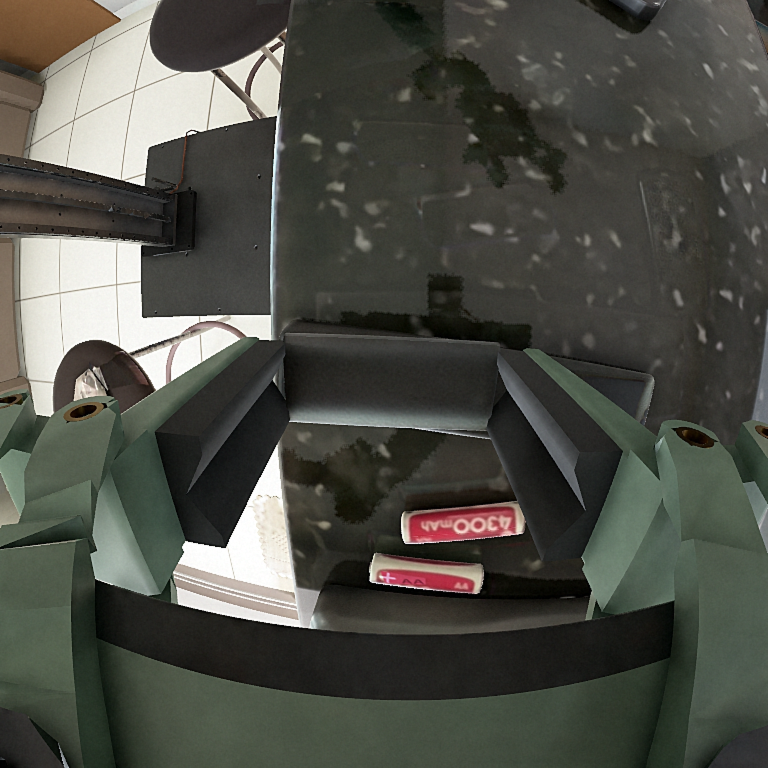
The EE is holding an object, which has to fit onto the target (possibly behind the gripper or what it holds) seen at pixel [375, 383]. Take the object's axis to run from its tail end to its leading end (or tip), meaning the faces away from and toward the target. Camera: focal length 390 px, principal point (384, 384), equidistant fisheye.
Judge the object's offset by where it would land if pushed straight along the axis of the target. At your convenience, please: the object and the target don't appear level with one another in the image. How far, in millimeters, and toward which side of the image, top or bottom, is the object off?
Toward the top, 9.0 mm
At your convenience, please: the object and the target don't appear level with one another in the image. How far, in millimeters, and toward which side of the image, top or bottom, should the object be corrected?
Toward the bottom, 9.0 mm
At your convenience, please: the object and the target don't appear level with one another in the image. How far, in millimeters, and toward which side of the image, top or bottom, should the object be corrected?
Toward the bottom, 9.0 mm
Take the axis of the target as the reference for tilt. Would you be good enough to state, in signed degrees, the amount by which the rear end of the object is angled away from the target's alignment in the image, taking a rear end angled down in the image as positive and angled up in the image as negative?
+8.6°
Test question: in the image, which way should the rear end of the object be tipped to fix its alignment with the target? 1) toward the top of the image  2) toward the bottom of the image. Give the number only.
1
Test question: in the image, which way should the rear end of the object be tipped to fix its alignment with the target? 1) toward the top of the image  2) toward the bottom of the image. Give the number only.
1
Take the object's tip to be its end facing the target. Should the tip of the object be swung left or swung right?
It should be swung right.
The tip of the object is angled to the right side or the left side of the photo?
It is angled to the left side.
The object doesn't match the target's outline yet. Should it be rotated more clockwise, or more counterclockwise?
It should be rotated more clockwise.
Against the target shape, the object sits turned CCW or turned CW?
CCW
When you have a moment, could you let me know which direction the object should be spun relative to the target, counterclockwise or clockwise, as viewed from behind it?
Clockwise
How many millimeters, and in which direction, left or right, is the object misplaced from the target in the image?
10.0 mm, right
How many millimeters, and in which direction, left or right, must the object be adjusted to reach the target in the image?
10.0 mm, left
